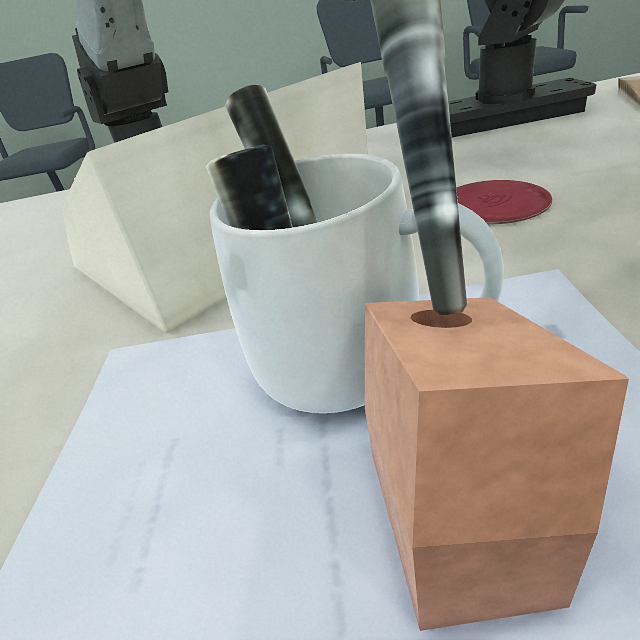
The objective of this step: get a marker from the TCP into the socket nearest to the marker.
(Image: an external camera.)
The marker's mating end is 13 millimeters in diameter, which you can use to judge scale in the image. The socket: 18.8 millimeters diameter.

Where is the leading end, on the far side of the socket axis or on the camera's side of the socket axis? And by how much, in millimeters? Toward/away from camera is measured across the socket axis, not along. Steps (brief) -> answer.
Leading end at (450, 313), socket at (440, 318)
Gap along the axis ≈ 3.9 mm
Pushed straight in, it lands at (450, 325)
Its miss has a component of 7.1 px towards the camera
Scale that way ≈ 0.99 px/mm
Offset = 7.1 / 0.99 = 7.2 mm
Answer: camera's side, 7.2 mm

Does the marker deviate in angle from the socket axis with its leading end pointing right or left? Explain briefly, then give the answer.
Leading end at (450, 313)
50 mm back along its center line: (426, 145)
If it were straight, that would be at (462, 132)
The difference has a component of 36.5 px left
At about 3.73 px/mm, that's 36.5 / 3.73 = 9.8 mm
Its tail end leans asin(9.8 / 50) = 11° that way, so its leading end points right
Answer: right

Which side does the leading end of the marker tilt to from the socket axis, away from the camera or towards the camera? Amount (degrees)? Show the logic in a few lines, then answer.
If it were straight, the marker would be seen about 73° from end-on
It's seen about 86° from end-on
Its tail end leans 86 - 73 = 13° away from the camera, so its leading end points towards the camera
Answer: towards, 13 degrees
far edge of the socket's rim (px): (441, 309)
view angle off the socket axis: 73 degrees
